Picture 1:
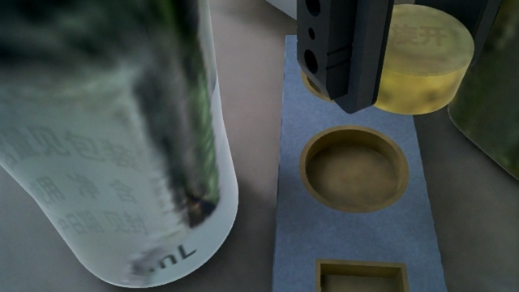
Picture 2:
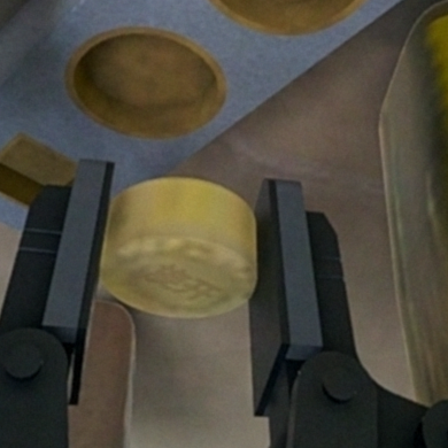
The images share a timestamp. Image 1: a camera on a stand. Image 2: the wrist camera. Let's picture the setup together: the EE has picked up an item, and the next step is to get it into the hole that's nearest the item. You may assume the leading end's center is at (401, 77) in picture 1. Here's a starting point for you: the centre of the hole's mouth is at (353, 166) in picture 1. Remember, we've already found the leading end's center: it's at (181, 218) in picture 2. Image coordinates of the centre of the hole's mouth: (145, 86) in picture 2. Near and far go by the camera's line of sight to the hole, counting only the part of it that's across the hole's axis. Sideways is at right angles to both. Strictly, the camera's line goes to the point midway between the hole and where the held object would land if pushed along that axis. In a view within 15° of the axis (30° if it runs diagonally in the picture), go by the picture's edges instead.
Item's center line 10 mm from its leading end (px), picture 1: (410, 50)
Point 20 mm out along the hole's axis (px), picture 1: (361, 128)
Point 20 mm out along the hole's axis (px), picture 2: (134, 153)
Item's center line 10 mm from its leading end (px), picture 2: (176, 263)
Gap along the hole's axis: 35.4 mm
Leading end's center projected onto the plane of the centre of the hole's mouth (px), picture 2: (194, 92)
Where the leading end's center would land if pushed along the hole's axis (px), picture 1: (379, 152)
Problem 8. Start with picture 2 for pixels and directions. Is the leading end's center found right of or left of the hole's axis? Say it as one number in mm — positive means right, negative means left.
11.3
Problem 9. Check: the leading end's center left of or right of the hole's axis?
Right
